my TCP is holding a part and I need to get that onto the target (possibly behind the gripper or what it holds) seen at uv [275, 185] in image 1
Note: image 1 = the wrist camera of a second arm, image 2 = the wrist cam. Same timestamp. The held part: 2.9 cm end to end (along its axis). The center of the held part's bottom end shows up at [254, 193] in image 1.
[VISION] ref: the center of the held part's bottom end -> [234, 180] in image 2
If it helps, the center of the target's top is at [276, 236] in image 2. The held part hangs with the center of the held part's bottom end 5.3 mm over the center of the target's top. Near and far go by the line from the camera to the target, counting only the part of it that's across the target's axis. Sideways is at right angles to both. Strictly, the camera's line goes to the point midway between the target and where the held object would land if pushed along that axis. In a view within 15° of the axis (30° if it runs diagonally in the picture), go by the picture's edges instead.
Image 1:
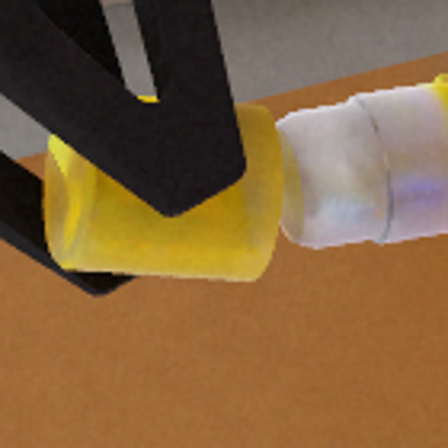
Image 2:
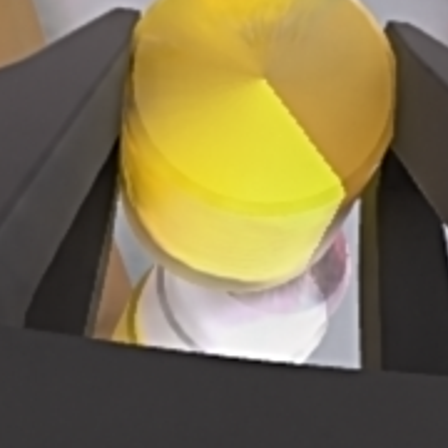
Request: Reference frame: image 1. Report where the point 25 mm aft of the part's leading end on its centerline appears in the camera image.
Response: [91, 181]

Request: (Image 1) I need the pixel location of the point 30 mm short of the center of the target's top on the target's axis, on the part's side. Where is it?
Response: [82, 218]

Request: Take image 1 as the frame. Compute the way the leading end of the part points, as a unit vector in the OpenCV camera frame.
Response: [0.97, 0.10, 0.24]

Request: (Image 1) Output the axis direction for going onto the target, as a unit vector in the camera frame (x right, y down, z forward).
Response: [0.97, -0.14, 0.21]

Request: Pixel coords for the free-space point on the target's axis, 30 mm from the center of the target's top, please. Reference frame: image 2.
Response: [362, 99]

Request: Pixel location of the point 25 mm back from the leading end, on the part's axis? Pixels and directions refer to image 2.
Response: [258, 95]

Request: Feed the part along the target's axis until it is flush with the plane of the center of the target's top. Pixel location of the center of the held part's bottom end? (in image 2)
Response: [223, 202]

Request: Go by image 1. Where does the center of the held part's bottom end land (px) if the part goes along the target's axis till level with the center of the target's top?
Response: [288, 187]

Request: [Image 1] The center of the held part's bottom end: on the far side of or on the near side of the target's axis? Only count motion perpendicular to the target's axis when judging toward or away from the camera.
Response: Near side

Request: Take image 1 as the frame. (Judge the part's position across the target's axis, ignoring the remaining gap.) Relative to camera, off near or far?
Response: Near

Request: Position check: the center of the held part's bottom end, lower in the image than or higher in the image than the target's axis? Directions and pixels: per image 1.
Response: Lower

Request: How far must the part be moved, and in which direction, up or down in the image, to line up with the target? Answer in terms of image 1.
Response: 0.6 mm up

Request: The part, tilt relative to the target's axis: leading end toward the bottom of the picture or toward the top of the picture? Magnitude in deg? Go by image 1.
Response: Down, 13.2°

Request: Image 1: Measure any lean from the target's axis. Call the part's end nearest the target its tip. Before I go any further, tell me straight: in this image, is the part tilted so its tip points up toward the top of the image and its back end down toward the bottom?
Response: No

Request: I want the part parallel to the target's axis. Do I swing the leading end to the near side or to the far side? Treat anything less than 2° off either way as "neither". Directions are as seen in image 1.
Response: Near side

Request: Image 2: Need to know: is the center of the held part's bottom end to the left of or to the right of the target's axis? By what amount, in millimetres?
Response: Left, 7.3 mm

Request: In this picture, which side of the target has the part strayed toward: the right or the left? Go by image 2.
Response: It has strayed toward the left.

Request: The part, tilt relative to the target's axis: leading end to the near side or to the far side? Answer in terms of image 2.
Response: Far side

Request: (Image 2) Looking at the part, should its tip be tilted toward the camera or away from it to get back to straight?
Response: toward

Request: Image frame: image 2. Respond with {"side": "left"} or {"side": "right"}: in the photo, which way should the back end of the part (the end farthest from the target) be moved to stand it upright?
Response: {"side": "right"}

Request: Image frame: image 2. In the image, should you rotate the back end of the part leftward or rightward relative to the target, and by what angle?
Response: Rightward, 3.2°
